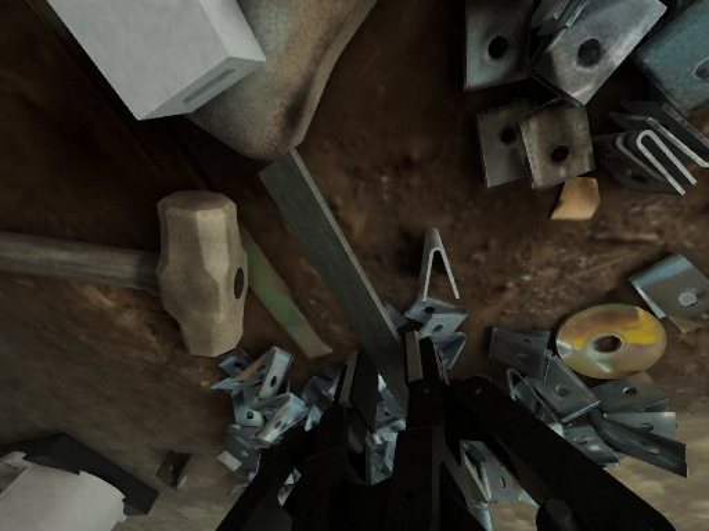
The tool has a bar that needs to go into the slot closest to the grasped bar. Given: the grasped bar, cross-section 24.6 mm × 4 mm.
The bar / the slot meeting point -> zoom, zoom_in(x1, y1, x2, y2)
zoom_in(70, 0, 410, 340)
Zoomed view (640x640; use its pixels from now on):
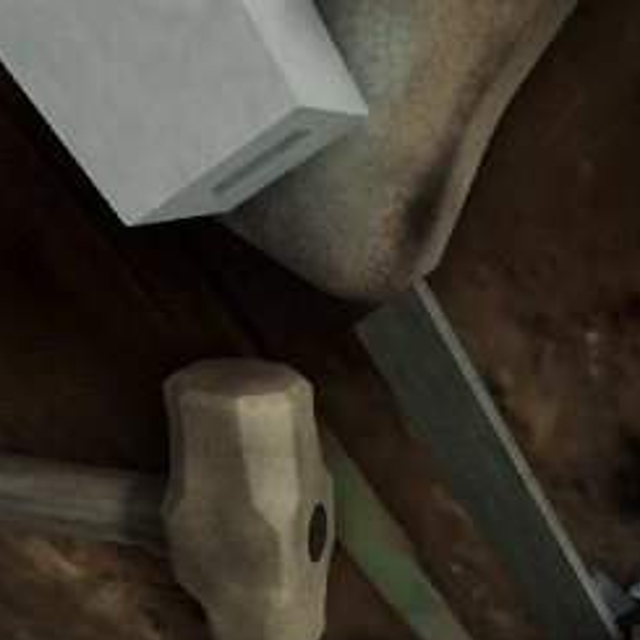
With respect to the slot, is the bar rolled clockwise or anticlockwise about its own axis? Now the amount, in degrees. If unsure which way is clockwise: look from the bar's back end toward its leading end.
anticlockwise, 20°
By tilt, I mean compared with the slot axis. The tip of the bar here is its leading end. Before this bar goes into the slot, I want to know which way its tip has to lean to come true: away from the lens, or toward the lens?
Toward the lens
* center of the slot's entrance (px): (252, 166)
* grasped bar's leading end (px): (386, 303)
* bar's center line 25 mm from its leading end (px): (441, 398)
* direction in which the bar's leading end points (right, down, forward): [-0.47, -0.84, -0.28]
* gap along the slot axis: 34.9 mm
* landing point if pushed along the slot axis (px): (292, 143)
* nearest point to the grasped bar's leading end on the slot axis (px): (350, 323)
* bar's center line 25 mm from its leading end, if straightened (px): (441, 396)
